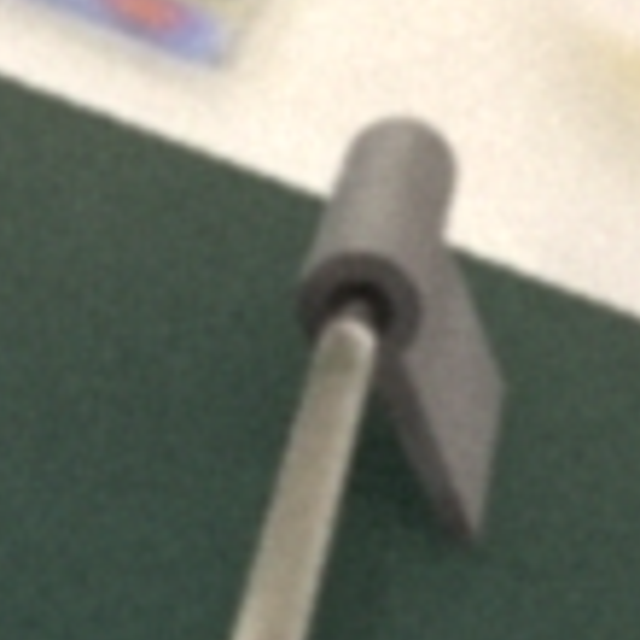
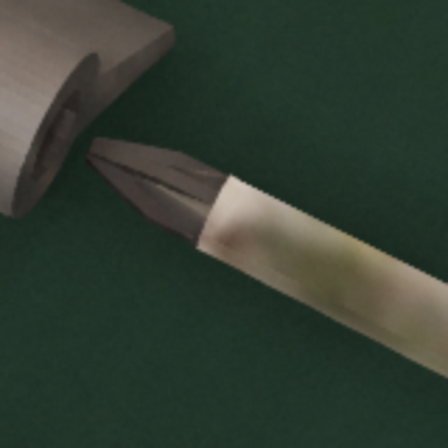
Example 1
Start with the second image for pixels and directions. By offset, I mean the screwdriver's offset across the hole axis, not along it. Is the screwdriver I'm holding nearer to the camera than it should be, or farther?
It's nearer than it should be.
